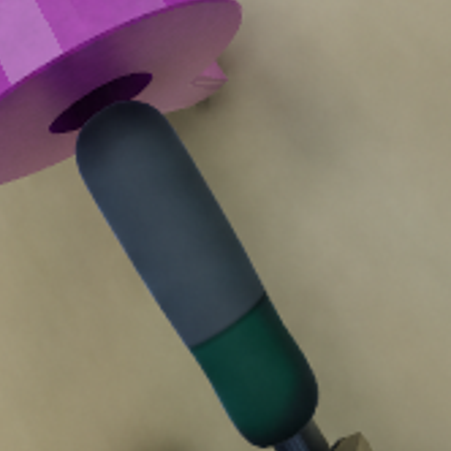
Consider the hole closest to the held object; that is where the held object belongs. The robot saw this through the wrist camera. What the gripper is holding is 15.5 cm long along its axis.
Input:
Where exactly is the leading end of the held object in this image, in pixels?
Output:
[104, 110]
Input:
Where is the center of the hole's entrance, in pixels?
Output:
[102, 103]
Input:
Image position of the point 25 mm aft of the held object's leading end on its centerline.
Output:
[162, 211]
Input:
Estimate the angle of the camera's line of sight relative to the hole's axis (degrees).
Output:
75.4
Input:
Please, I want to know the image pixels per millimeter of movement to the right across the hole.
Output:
4.6
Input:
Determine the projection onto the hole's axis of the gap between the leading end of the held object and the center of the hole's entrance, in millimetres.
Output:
1
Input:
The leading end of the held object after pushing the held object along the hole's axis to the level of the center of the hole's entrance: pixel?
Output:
[101, 106]
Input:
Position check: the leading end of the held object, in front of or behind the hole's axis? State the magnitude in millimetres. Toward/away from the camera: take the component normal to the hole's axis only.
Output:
Can't tell exactly from this view: probably between 3 mm in front and 7 mm behind. I'd look again from closer, or from another side.
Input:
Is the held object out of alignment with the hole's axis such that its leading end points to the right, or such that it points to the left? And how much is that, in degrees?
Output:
0.8° left
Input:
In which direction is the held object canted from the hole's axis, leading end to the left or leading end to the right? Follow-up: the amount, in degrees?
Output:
0.8° left
